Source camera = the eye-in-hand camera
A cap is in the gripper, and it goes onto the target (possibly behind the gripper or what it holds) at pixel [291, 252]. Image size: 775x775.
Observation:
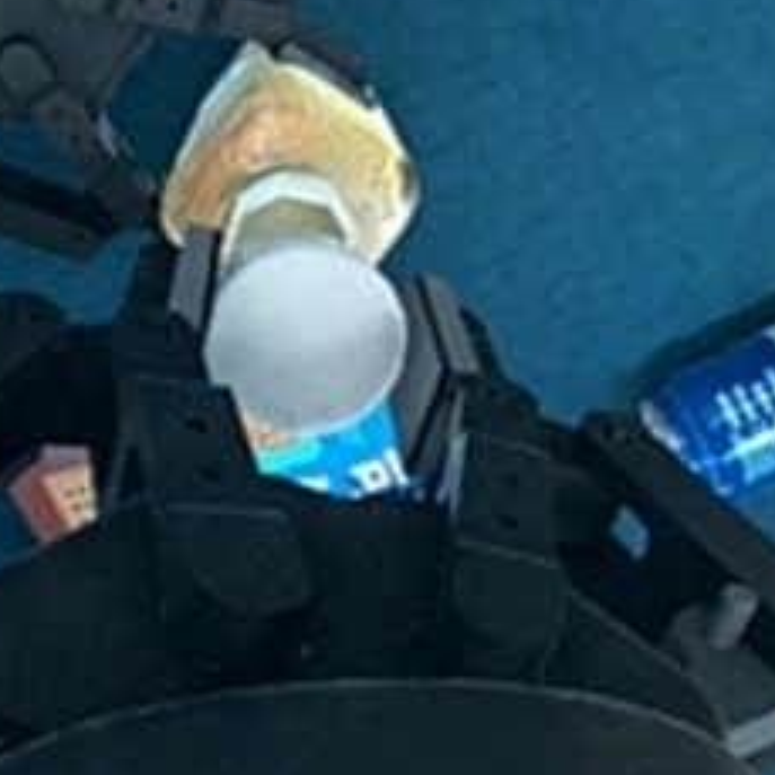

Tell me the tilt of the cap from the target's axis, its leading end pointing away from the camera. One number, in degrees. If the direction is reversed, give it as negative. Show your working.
Leading end at [295, 324]
10 mm back along its center line: [301, 334]
If it were straight, that would be at [296, 345]
The difference has a component of 10.6 px nearer to the camera
At about 4.97 px/mm, that's 10.6 / 4.97 = 2.1 mm
Its back end leans asin(2.1 / 10) = 12° that way, so its leading end points further from the camera
Final answer: 12

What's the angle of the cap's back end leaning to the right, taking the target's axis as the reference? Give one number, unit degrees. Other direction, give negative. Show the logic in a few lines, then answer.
Leading end at [295, 324]
10 mm back along its center line: [301, 334]
If it were straight, that would be at [296, 345]
The difference has a component of 5.7 px to the right
At about 5.57 px/mm, that's 5.7 / 5.57 = 1.0 mm
Its back end leans asin(1.0 / 10) = 6° that way, so its leading end points to the left
Final answer: 6

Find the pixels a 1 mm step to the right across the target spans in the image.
4.4

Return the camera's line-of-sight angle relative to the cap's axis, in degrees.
12

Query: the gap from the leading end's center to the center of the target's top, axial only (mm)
43.2

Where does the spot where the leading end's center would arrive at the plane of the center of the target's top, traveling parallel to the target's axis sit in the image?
[291, 253]
